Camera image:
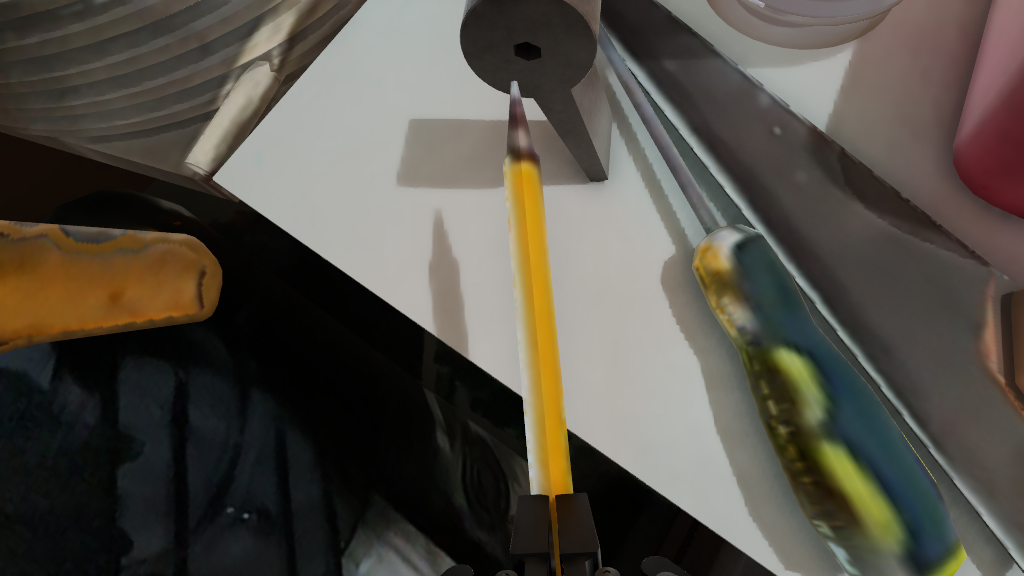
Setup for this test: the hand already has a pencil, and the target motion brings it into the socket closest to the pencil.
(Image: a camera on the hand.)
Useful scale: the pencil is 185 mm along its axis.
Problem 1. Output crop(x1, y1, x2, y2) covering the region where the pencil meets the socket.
crop(410, 10, 620, 220)
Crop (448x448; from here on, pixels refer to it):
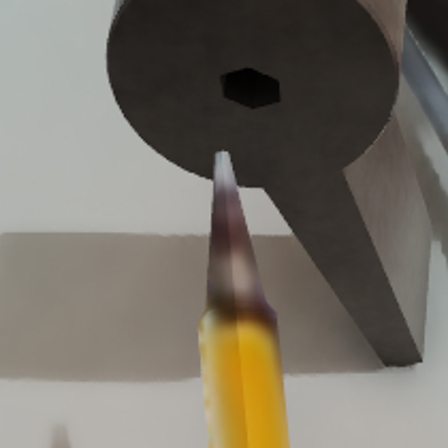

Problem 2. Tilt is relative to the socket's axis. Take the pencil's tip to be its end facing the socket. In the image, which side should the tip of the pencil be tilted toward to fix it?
Right

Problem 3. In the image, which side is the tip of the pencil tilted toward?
Left

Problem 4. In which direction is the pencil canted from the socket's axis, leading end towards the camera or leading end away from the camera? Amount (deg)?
towards, 6°

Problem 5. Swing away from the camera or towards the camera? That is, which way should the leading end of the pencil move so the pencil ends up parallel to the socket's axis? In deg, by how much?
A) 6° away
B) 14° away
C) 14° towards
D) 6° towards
A

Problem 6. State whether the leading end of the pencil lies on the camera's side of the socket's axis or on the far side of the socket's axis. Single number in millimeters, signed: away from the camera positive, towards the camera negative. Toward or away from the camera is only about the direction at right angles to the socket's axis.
+0.7

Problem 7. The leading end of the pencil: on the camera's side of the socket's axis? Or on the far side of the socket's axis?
far side

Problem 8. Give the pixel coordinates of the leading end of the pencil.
(221, 154)

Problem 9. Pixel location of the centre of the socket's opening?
(250, 88)

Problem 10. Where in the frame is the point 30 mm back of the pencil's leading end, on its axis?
(241, 368)

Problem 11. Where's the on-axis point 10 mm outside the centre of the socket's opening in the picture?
(242, 149)

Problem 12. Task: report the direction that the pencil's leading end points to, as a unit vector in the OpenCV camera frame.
[-0.08, -0.98, 0.17]

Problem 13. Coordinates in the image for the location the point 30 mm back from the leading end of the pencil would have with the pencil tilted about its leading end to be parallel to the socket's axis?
(192, 353)

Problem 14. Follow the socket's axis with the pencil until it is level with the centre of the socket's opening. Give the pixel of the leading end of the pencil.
(231, 89)

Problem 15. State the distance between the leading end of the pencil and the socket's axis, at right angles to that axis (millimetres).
2.6 mm
